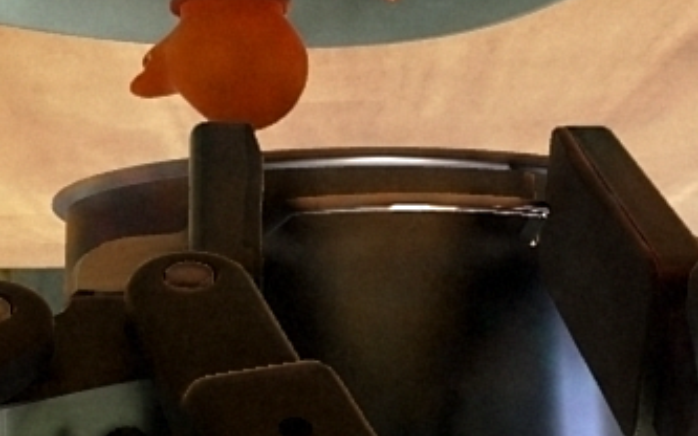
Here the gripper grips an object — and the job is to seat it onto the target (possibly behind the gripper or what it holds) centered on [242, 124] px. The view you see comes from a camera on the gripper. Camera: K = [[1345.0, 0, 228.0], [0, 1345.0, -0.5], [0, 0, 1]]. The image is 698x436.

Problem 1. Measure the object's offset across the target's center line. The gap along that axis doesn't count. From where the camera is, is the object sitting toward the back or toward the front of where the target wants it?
front
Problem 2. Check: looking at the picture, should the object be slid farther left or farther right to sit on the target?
Farther left
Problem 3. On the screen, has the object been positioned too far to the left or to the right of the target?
It has been positioned too far to the right.
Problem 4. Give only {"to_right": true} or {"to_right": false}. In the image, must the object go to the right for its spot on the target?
{"to_right": false}
